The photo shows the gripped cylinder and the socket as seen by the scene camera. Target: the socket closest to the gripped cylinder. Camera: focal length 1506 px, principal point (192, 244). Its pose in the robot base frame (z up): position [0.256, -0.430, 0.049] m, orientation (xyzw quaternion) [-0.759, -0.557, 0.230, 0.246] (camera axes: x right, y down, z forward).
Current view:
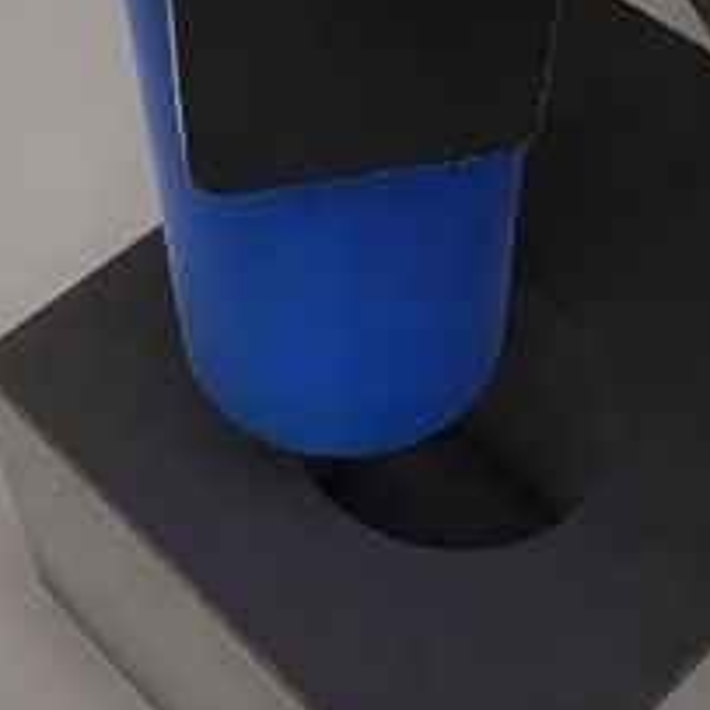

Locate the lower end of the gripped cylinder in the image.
(341, 321)

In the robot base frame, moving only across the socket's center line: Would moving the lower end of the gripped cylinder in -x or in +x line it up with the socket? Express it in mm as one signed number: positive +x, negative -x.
9.3

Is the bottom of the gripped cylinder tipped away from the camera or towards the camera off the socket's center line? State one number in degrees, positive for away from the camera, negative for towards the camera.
0

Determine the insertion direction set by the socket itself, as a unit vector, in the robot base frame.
[0.00, 0.00, -1.00]

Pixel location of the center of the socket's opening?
(449, 401)

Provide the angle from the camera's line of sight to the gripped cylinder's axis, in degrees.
36

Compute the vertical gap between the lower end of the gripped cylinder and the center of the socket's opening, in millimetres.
3.6

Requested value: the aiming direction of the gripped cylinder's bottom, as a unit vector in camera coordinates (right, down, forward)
[0.10, 0.63, 0.77]

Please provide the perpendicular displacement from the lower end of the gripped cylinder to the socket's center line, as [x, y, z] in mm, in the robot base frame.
[9.3, 7.2, 0.0]

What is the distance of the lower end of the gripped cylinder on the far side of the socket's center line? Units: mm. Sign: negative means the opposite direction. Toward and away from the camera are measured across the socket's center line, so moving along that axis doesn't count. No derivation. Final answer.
5.7

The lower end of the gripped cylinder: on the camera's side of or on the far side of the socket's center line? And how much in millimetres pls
5.7 mm to the far side

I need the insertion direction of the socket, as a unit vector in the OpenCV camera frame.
[0.07, 0.63, 0.77]

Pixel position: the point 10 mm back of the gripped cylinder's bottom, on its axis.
(338, 255)
